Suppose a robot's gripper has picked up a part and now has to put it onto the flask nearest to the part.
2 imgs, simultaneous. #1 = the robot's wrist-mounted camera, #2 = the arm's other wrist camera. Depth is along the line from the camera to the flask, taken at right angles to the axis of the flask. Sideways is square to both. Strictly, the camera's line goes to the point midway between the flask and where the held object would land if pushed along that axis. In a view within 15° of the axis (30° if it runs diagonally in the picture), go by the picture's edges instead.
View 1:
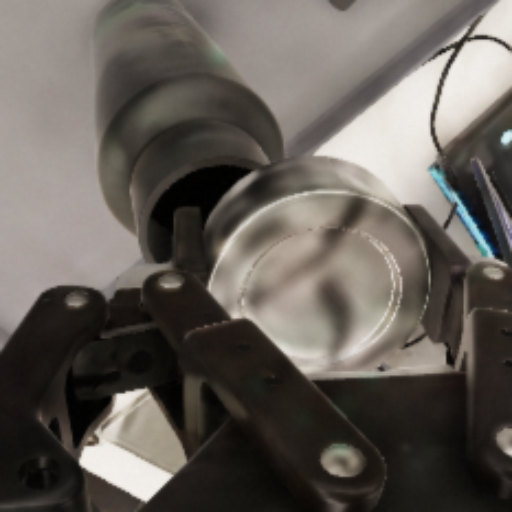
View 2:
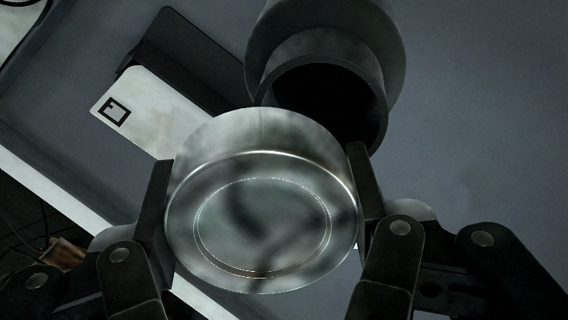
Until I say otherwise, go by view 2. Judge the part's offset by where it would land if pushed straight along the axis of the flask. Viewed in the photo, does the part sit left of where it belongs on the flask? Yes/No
Yes

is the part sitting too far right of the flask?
no

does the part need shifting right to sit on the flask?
yes

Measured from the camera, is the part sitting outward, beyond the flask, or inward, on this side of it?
Outward

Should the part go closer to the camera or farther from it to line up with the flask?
Closer

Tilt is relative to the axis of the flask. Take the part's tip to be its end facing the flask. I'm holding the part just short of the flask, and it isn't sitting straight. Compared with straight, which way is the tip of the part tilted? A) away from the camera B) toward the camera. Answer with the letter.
B

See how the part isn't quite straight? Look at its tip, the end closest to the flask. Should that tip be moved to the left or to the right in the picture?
Right

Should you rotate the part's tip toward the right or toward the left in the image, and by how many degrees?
Toward the right, 9°

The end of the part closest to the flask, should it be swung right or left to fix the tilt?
It should be swung right.
